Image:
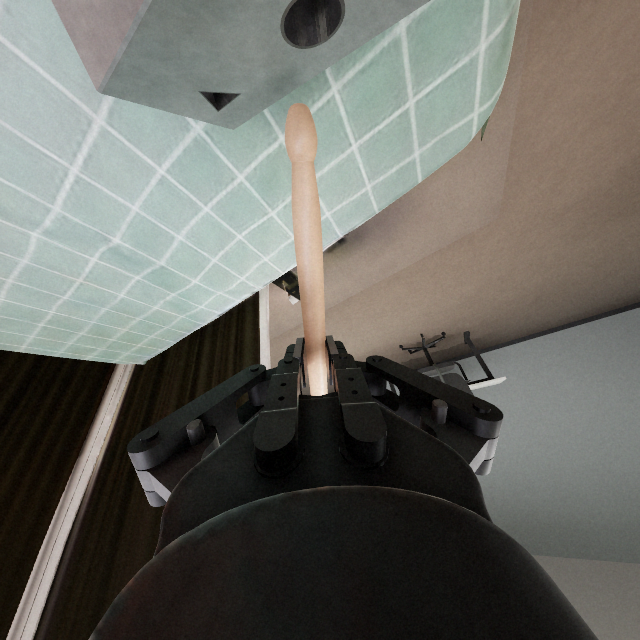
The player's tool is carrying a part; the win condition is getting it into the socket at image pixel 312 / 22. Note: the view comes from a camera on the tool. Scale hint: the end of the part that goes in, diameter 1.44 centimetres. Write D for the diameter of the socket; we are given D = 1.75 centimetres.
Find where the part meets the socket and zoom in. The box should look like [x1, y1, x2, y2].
[170, 0, 530, 360]
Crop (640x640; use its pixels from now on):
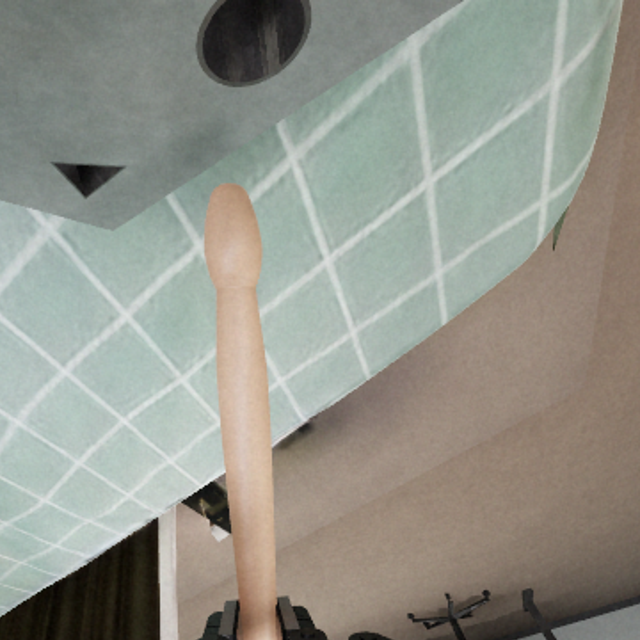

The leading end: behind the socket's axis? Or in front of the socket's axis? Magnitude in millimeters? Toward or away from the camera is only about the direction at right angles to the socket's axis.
behind, 18.2 mm

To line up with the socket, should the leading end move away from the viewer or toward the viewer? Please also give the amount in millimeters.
toward, 18.2 mm

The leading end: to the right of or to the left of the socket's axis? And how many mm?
left, 9.0 mm

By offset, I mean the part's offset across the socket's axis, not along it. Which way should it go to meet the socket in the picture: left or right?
Right

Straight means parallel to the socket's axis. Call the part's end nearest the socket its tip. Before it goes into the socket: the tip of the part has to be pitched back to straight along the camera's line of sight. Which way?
Away from the lens

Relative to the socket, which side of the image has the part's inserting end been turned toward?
Right
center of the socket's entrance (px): (253, 39)
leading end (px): (228, 186)
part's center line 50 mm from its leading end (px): (245, 419)
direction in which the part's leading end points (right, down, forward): [-0.04, -0.84, -0.55]
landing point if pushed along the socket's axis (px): (218, 126)
